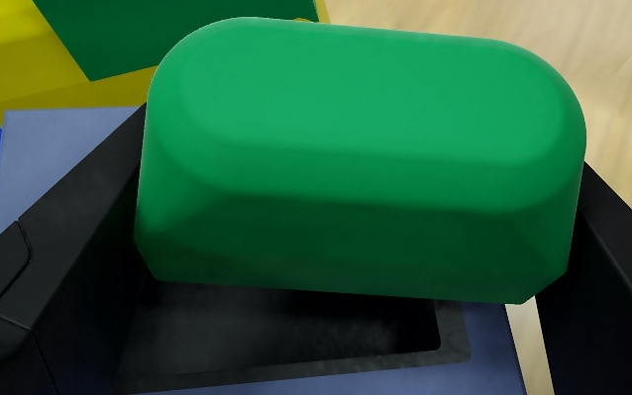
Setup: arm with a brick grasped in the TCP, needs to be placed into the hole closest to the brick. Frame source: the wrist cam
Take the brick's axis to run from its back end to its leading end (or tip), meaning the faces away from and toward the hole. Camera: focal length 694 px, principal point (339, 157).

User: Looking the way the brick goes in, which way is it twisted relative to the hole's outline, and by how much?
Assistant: Clockwise, 9°
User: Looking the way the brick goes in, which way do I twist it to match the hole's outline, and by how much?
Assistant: Counterclockwise, 9°
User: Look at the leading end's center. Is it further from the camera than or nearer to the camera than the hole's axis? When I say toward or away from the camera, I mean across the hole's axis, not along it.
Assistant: further
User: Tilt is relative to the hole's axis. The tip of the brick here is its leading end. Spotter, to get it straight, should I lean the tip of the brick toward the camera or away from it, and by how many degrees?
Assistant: Toward the camera, 5°
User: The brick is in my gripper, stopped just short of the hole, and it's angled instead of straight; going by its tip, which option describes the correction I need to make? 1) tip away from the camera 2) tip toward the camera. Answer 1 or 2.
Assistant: 2
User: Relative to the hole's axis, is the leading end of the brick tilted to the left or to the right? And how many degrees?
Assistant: right, 1 degree
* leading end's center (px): (346, 206)
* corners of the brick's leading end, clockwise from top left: (179, 114), (514, 142), (526, 305), (151, 280)
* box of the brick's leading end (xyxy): [151, 114, 526, 305]
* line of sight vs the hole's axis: 21 degrees
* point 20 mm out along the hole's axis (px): (254, 229)
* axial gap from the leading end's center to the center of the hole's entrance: 9.1 mm
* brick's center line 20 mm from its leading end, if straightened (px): (362, 148)
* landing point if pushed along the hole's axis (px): (339, 227)
